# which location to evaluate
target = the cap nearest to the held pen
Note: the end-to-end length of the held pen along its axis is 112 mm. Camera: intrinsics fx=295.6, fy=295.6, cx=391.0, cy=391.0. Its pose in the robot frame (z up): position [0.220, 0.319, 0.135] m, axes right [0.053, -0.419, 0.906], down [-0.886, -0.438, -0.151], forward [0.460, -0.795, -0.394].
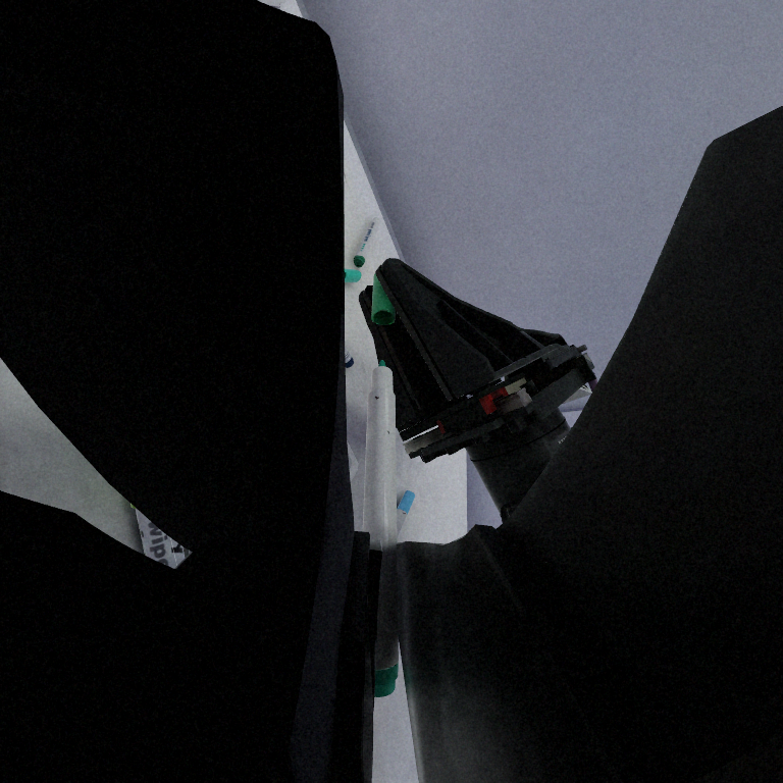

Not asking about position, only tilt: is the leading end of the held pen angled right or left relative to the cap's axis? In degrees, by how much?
1° left
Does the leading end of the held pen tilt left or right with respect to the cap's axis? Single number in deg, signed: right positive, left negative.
-1
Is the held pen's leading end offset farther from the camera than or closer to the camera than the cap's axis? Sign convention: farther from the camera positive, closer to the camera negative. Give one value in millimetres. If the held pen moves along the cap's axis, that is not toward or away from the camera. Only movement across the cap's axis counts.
0.2
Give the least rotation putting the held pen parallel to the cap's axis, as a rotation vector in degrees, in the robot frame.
[0, -1, 0]
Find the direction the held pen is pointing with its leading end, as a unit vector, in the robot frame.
[1.00, -0.01, -0.07]
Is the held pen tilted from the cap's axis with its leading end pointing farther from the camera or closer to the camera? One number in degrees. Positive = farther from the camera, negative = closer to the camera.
1
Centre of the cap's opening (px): (383, 318)
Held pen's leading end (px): (382, 360)
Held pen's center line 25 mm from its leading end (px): (381, 408)
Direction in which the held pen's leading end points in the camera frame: [0.00, -0.87, 0.49]
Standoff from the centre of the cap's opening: 25.7 mm
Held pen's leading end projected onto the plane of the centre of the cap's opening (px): (383, 318)
